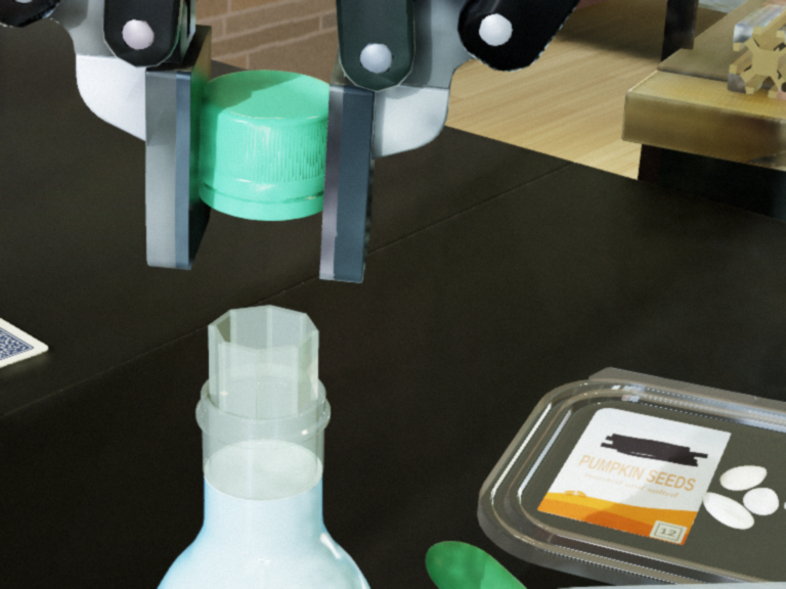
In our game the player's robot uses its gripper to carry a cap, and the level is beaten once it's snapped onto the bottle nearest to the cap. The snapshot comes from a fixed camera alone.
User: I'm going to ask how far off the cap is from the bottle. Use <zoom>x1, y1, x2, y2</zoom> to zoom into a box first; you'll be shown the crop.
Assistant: <zoom>40, 30, 460, 450</zoom>
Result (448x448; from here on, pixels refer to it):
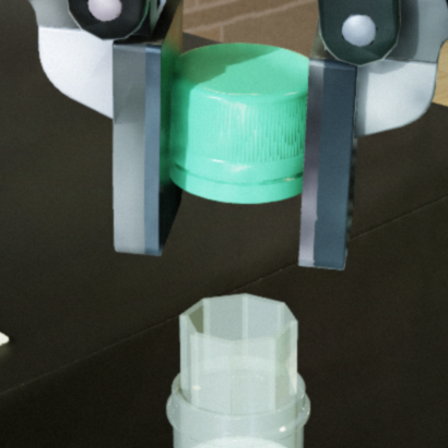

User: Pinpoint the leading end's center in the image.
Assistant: [242, 171]

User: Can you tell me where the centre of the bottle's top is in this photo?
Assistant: [238, 318]

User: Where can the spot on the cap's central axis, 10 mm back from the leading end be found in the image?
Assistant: [244, 116]

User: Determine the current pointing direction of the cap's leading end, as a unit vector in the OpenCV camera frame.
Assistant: [-0.07, 0.87, 0.48]

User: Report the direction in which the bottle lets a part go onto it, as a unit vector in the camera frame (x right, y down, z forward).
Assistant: [-0.03, 0.91, 0.42]

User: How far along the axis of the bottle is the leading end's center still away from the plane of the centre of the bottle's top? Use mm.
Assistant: 29 mm

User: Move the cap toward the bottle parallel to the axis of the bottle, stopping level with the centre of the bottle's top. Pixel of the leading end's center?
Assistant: [242, 328]

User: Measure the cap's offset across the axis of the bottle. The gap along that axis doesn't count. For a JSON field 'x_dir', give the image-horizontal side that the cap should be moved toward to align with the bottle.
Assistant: left

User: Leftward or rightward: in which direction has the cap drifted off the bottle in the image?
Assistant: Rightward

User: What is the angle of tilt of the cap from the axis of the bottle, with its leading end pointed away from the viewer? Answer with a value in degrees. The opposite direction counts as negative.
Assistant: 4.3

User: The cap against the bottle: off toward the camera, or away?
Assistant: toward the camera

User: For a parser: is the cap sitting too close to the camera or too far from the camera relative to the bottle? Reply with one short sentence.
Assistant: It is too close to the camera.
